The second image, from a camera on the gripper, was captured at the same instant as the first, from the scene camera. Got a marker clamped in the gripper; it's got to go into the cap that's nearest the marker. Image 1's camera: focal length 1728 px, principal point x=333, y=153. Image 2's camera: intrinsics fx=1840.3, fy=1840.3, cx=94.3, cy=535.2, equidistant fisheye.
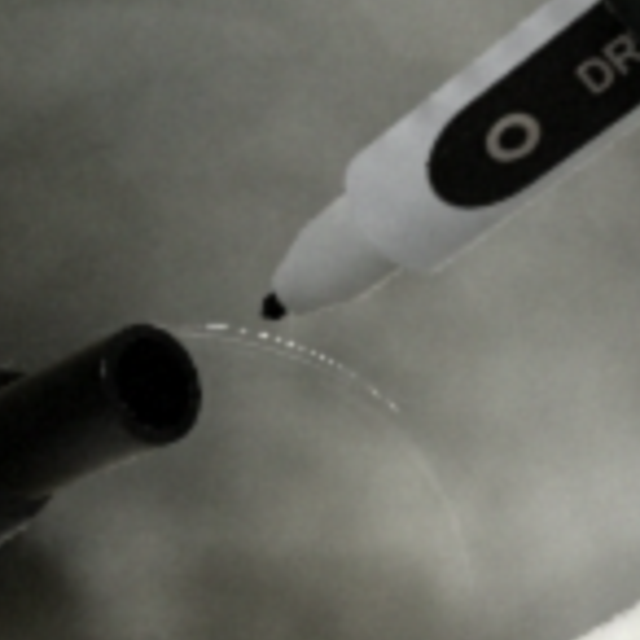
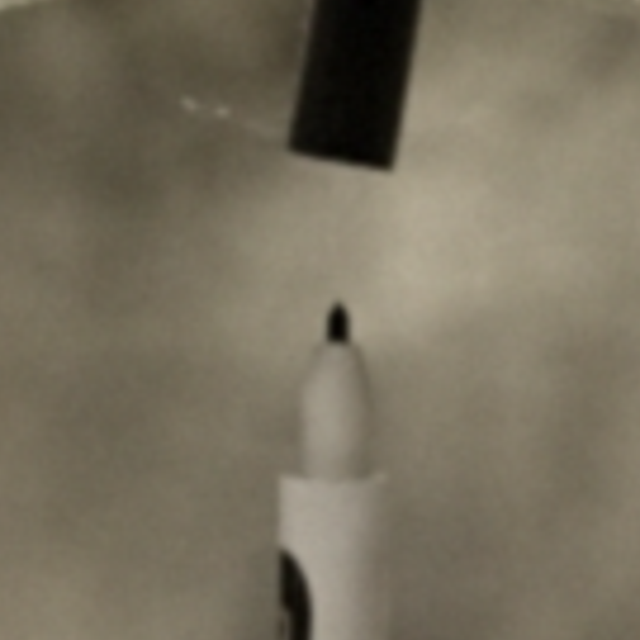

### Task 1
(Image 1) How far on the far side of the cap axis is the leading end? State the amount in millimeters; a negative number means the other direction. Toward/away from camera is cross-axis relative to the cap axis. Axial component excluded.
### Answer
1.9
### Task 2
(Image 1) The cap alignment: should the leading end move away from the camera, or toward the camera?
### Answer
toward
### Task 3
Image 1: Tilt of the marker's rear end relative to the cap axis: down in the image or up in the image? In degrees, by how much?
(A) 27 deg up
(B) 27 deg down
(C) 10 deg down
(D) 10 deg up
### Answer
D
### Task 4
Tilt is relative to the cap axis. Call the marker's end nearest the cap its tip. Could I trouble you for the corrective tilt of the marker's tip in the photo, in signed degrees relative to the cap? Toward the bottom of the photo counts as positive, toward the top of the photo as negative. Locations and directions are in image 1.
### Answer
-10°
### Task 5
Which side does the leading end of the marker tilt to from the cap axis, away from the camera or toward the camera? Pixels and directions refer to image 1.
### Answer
toward
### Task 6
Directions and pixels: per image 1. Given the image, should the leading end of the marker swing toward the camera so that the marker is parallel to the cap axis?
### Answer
no
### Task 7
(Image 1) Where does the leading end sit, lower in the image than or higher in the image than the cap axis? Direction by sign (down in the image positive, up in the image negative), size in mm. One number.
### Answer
-1.2
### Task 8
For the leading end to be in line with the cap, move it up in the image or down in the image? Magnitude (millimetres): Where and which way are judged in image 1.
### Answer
down, 1.2 mm
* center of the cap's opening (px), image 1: x=153, y=382
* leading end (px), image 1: x=260, y=317
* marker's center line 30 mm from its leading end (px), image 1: x=537, y=106
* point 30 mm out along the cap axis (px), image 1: x=419, y=262
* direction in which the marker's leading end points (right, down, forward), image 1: [-0.64, 0.52, 0.56]
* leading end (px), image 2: x=338, y=299
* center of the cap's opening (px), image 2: x=338, y=163
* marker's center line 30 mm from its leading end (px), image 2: x=331, y=628
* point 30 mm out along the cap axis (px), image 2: x=279, y=488
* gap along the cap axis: 12.1 mm
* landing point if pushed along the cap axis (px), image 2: x=362, y=167
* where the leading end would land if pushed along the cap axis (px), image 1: x=163, y=362
